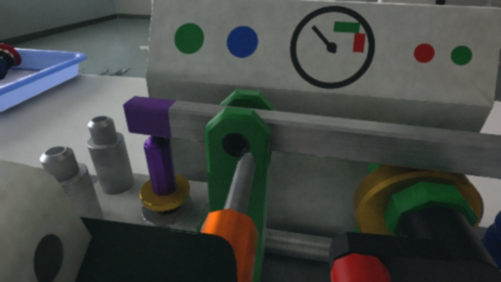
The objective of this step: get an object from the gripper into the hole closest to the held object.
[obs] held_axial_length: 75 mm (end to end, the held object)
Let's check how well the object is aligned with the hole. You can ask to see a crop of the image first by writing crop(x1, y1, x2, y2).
crop(210, 100, 320, 210)
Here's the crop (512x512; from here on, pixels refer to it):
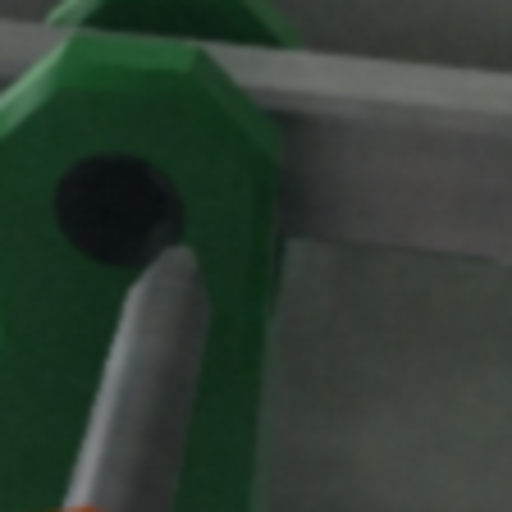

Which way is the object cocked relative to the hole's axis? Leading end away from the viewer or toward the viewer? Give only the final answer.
away

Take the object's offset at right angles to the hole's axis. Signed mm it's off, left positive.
-5.7 mm

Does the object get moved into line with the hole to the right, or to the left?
left
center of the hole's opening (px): x=119, y=211
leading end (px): x=180, y=261
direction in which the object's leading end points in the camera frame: [0.13, -0.49, 0.86]
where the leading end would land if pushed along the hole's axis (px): x=194, y=218
